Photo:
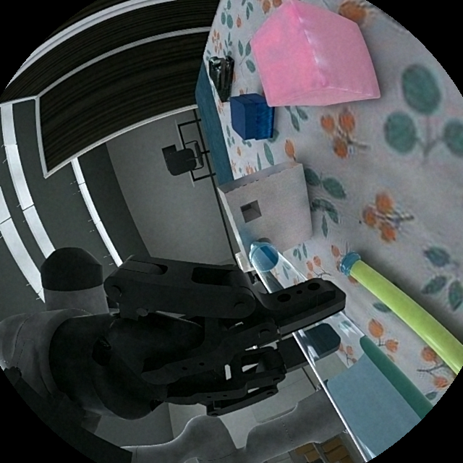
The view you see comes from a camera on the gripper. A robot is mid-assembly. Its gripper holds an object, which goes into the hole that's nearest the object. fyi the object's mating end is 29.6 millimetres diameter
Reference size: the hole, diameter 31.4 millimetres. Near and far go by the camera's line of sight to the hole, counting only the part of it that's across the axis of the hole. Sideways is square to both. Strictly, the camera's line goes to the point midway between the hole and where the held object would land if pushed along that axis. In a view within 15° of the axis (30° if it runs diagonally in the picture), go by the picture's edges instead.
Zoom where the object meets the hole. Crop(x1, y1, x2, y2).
crop(180, 220, 290, 330)
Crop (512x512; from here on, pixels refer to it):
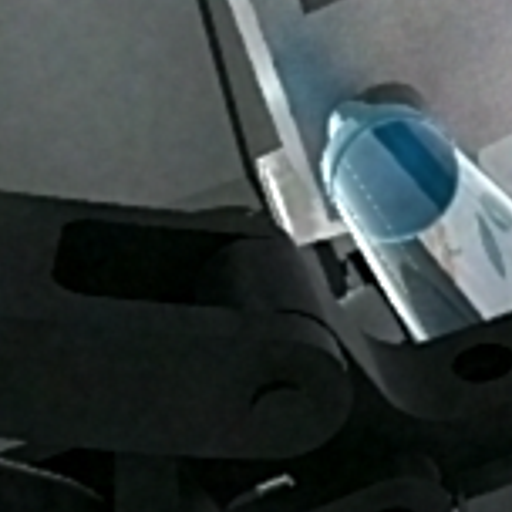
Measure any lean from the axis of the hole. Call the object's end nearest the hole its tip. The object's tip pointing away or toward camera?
away
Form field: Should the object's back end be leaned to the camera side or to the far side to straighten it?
The back end should be leaned 15° to the far side.
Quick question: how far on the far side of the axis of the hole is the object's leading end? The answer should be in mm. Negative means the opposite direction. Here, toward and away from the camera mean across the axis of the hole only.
-11.5
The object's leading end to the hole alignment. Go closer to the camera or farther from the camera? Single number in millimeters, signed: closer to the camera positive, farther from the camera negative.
-11.5
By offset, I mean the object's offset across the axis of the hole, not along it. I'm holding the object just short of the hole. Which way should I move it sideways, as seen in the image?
Right.
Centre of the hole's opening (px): [381, 132]
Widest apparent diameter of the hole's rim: 110 px
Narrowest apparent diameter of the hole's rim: 85 px
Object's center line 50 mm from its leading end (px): [403, 188]
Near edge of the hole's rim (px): [353, 97]
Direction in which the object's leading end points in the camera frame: [-0.12, -0.22, 0.97]
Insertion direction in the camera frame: [-0.27, -0.40, 0.87]
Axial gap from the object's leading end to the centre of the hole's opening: 1.8 mm
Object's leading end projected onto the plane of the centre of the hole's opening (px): [347, 118]
